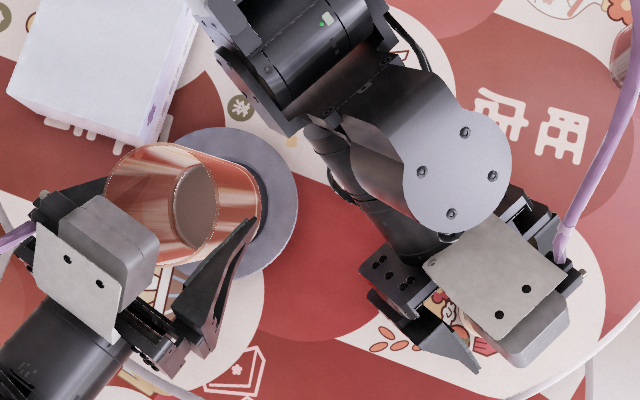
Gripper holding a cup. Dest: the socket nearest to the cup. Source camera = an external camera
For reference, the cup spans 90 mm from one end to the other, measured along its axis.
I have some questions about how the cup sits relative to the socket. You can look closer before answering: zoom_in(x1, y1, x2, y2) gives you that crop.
zoom_in(110, 70, 330, 290)
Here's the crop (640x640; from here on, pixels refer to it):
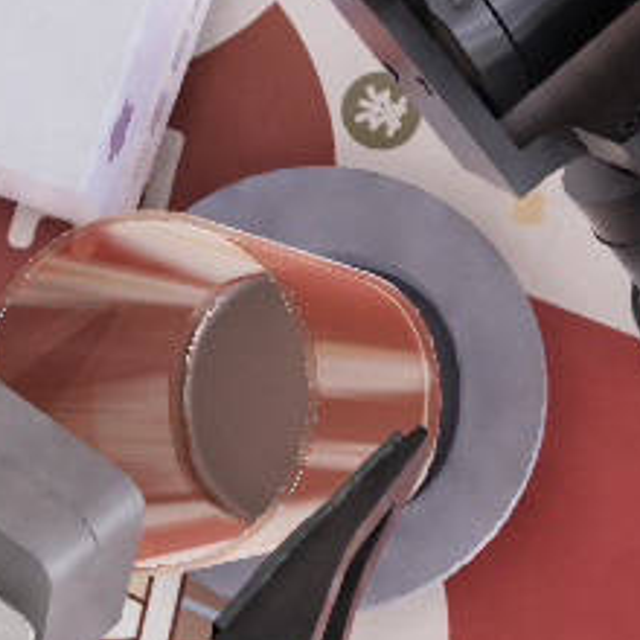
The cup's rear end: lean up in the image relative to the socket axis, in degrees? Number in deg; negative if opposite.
-3.8
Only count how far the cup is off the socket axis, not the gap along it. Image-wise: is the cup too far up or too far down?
Too far down
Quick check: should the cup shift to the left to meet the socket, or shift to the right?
It should shift to the right.
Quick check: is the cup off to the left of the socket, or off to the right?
It's off to the left.
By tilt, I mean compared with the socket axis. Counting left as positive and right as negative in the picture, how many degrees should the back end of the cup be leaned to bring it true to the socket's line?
-15.7°
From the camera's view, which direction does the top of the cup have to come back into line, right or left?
Right
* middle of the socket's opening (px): (321, 388)
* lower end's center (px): (311, 400)
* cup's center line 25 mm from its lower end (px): (271, 398)
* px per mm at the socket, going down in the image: 4.2
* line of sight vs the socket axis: 6.7 degrees
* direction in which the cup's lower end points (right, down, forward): [0.21, 0.03, 0.98]
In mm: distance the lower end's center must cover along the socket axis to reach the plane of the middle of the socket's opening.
Hard to tell from nearly end-on: about 2 to 52 mm. A side view would help.
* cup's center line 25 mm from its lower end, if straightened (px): (302, 390)
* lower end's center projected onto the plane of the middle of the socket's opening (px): (315, 405)
